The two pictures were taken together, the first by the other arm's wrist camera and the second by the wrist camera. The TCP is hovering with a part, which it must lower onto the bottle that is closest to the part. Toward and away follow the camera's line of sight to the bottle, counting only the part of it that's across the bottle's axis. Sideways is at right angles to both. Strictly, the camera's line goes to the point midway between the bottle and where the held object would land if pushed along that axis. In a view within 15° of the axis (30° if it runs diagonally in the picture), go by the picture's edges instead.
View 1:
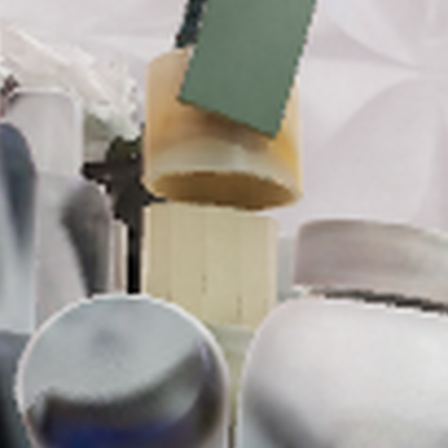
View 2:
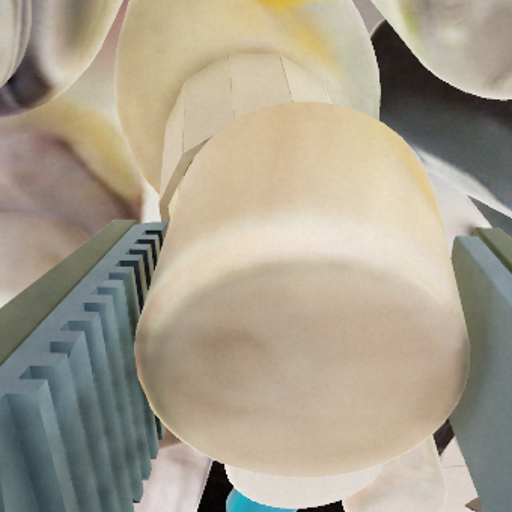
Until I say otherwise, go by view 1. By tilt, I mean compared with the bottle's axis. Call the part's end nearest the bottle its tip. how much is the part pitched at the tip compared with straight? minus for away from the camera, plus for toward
+7°
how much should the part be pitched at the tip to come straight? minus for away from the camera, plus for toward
-7°
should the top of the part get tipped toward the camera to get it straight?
yes
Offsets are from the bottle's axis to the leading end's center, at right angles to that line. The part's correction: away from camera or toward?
Away from the camera.
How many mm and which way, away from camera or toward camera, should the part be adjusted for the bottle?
5.3 mm away from the camera.
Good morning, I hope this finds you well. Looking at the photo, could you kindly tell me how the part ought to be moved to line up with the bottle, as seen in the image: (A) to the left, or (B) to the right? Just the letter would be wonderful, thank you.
A
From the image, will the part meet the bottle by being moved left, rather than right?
Yes
